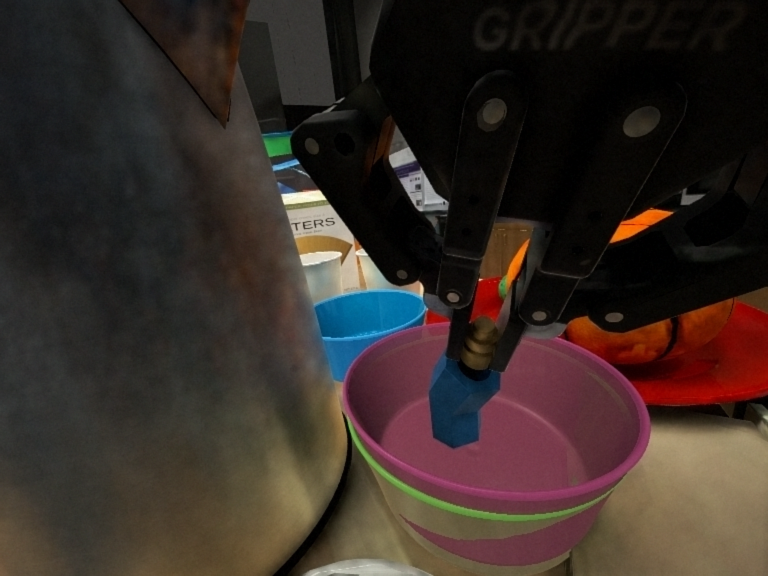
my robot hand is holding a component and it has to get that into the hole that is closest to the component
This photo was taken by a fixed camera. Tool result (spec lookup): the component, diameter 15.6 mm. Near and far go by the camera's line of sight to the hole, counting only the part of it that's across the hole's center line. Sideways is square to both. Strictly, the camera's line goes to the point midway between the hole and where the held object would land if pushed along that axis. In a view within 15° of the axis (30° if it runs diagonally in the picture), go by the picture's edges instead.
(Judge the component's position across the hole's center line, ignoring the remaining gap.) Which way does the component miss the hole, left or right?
left

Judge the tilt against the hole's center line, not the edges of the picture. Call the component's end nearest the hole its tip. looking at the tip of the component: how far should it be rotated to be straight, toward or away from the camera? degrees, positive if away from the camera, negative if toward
-11°

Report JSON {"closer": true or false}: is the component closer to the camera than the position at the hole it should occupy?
{"closer": false}

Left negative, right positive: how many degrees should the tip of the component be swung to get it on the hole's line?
-11°

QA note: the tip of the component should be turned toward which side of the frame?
Left
